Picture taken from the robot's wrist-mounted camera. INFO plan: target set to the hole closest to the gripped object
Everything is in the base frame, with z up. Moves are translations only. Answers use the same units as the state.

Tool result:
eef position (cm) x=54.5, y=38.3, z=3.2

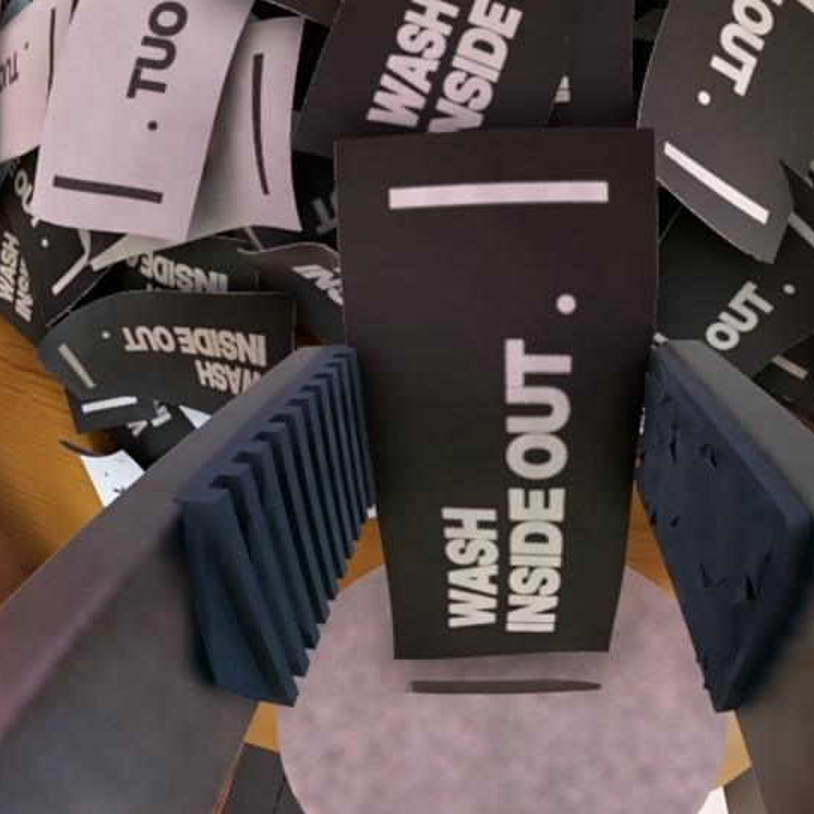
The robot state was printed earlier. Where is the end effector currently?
x=54.5, y=38.3, z=3.2
